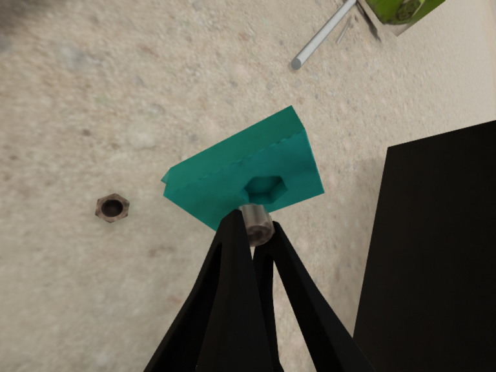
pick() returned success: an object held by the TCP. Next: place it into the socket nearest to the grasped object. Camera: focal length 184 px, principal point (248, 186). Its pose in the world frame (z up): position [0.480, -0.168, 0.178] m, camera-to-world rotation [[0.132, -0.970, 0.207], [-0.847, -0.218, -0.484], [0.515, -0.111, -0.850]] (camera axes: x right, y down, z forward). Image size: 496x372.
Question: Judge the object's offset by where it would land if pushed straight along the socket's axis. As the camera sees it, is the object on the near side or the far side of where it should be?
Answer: the far side
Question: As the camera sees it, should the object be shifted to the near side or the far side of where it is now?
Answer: the near side
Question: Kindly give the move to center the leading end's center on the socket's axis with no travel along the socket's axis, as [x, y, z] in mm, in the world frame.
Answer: [3.3, -6.7, 6.2]
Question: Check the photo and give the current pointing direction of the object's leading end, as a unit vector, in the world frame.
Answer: [0.79, -0.10, -0.61]
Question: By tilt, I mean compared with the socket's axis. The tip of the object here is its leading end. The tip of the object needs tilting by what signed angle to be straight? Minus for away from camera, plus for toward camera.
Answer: +5°
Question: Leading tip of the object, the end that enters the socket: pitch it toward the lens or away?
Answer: Toward the lens
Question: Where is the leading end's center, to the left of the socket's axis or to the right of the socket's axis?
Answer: left
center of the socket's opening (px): (263, 191)
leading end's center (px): (248, 211)
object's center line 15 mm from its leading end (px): (252, 235)
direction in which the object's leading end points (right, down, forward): [-0.12, -0.67, 0.73]
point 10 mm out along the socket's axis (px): (266, 205)
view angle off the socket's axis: 51 degrees
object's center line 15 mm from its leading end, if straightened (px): (251, 237)
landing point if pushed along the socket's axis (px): (246, 195)
